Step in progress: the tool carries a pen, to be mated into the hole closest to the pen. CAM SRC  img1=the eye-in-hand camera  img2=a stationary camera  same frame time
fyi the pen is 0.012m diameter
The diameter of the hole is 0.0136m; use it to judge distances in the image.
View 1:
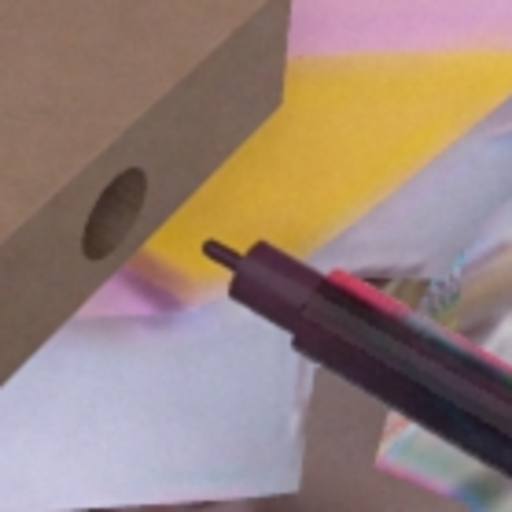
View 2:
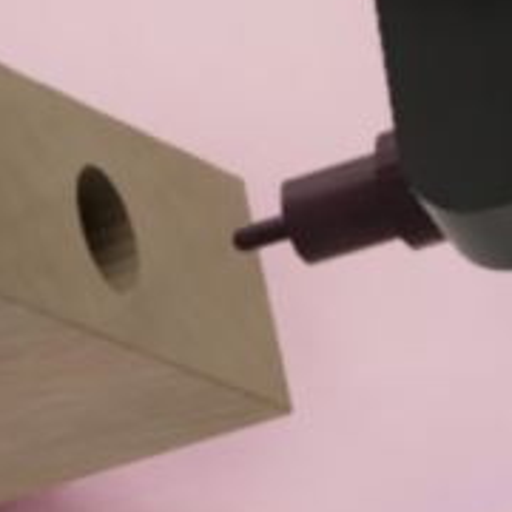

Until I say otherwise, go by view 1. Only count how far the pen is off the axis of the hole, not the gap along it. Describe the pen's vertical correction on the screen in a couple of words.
Move it down

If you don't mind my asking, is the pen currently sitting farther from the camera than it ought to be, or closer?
farther
